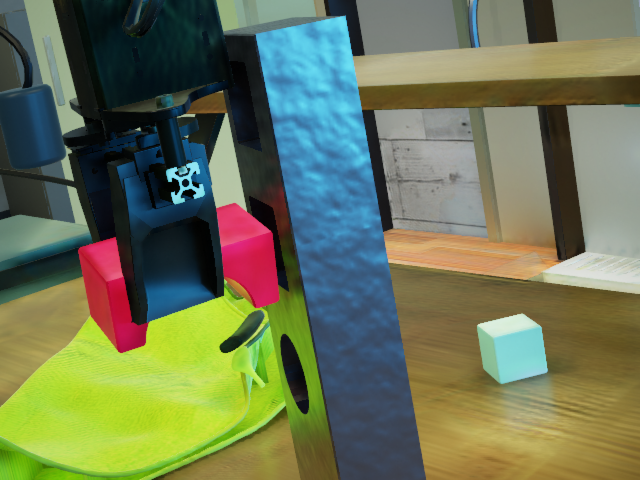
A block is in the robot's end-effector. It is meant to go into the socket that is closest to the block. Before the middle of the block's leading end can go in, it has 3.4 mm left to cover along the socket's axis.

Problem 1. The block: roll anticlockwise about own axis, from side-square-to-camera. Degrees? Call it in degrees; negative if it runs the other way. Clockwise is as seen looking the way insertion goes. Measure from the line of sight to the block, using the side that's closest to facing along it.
-29

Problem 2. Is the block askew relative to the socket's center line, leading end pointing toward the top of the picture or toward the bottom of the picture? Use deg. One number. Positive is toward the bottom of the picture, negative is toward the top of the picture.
-3

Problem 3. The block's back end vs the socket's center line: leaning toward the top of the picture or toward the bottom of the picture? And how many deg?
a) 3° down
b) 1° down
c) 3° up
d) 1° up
a

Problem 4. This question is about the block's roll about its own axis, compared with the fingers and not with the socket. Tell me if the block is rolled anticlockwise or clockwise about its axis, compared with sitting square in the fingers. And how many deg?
Clockwise, 14°

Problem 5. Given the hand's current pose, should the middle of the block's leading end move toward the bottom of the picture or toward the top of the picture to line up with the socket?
Up

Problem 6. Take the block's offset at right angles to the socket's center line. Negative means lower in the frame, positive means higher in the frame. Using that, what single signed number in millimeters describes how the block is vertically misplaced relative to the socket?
-2 mm

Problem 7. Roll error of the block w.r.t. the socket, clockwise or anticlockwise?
Clockwise

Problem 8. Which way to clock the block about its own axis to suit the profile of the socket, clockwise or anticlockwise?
Anticlockwise

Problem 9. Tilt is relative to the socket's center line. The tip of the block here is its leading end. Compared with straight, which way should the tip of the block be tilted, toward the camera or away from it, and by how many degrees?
Toward the camera, 7°
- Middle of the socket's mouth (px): [268, 242]
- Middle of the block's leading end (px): [258, 250]
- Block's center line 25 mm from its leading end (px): [192, 271]
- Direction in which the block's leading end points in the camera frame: [0.88, -0.27, 0.39]
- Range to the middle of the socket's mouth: 42.2 cm
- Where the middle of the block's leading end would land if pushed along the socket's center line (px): [267, 248]
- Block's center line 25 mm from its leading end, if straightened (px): [189, 268]
